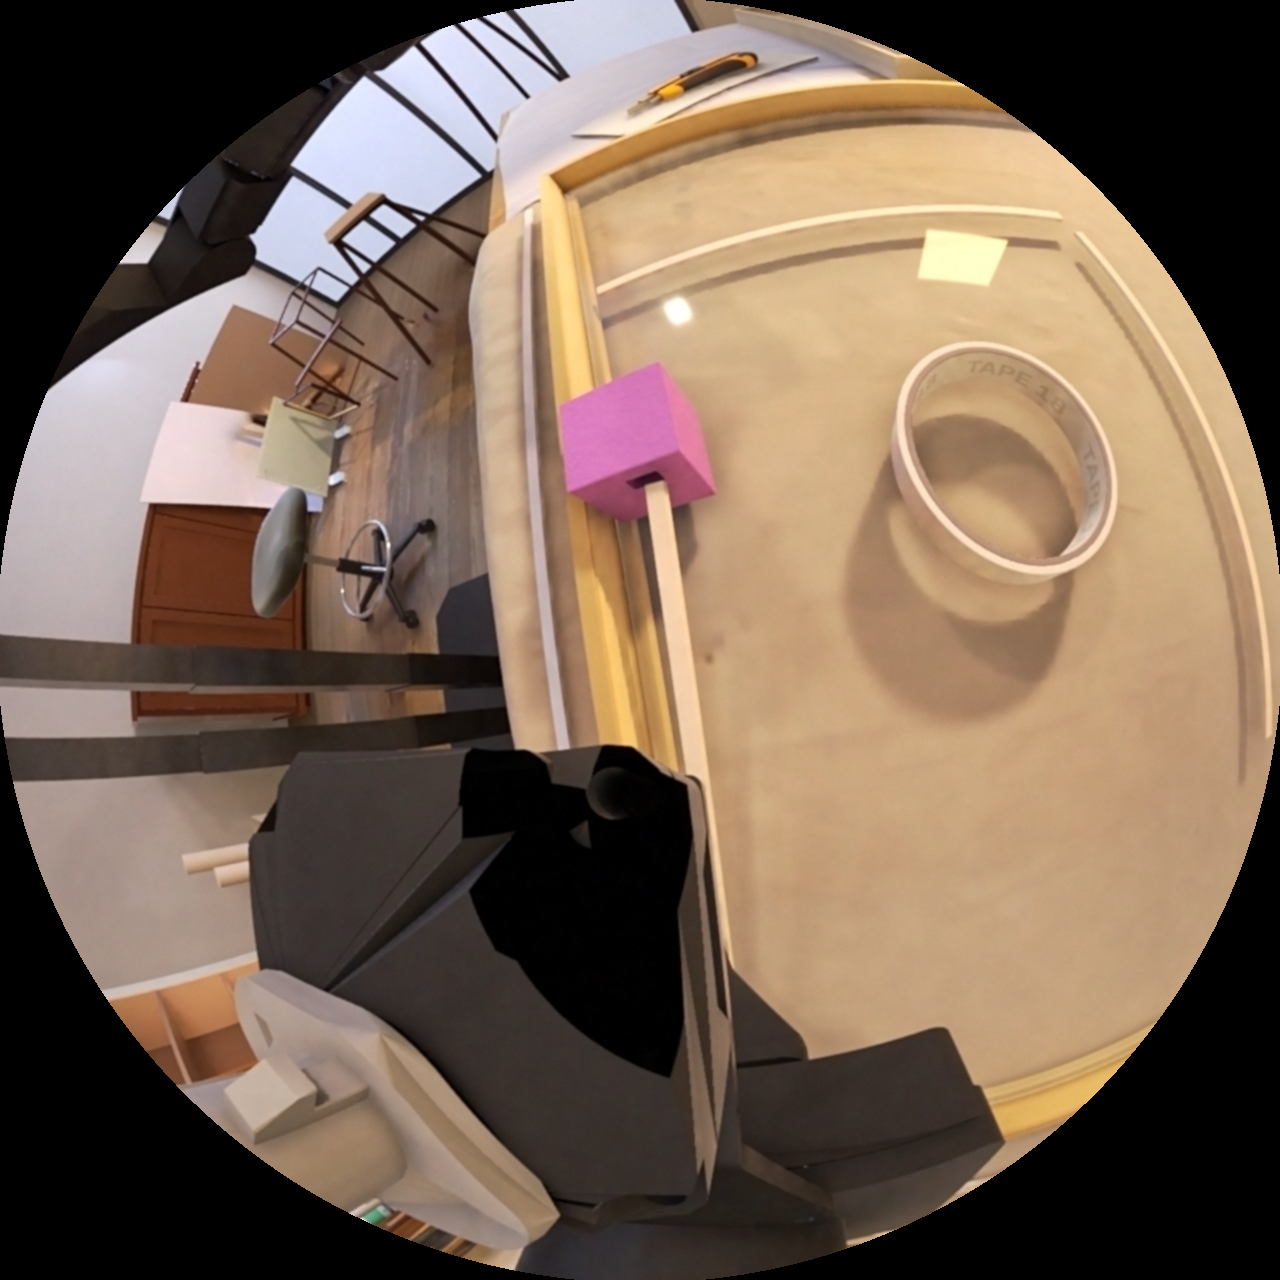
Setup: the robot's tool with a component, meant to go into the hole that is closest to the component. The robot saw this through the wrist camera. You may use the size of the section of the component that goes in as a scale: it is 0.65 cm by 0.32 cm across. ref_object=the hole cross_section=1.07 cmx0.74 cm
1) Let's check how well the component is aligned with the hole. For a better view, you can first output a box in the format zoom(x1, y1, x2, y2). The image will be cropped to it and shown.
zoom(560, 400, 730, 570)
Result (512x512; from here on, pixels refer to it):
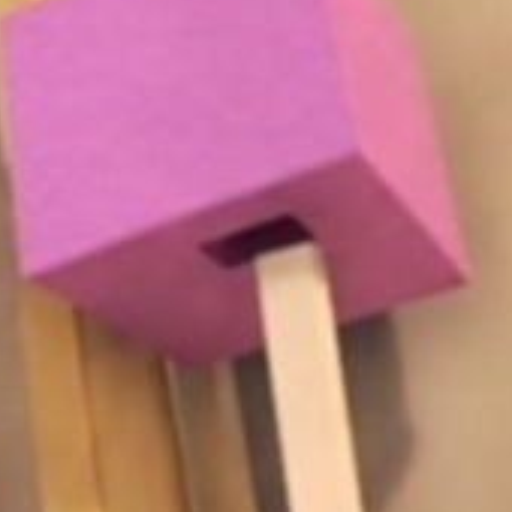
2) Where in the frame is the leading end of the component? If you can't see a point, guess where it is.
(288, 253)
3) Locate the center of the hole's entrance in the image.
(257, 242)
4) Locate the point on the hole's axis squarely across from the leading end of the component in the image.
(263, 279)
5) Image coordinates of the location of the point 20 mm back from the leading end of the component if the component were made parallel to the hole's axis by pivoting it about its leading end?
(322, 443)
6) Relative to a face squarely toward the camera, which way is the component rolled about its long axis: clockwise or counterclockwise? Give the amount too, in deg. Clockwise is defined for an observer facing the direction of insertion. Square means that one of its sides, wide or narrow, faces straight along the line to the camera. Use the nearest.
counterclockwise, 20°
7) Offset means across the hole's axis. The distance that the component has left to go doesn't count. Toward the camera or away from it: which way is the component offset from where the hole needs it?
Toward
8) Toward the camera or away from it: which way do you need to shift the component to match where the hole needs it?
Away
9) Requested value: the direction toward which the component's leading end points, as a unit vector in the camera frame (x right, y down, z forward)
[-0.17, -0.99, 0.01]
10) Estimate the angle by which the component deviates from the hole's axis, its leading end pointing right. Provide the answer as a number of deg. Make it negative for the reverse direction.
0
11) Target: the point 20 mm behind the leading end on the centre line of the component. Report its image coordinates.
(324, 449)
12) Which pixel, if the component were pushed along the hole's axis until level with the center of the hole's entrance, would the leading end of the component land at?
(281, 216)
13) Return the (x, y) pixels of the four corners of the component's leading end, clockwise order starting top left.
(253, 258), (309, 240), (322, 249), (267, 266)
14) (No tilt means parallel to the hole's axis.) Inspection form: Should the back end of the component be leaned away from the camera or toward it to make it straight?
The back end should be leaned 7° toward the camera.
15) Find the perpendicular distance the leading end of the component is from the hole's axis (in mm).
6 mm
